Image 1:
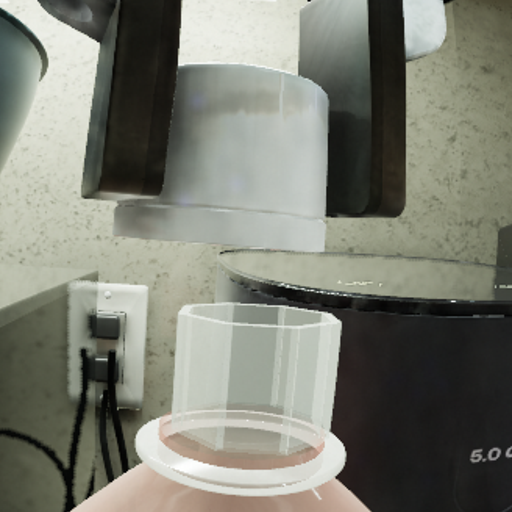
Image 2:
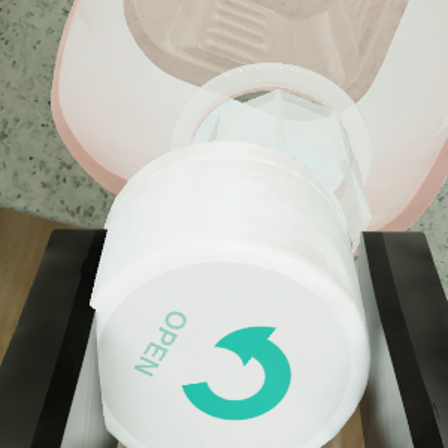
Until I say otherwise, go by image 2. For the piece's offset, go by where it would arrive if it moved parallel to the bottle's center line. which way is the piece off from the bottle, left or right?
left
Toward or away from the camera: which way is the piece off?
Toward the camera
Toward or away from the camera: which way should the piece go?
Away from the camera
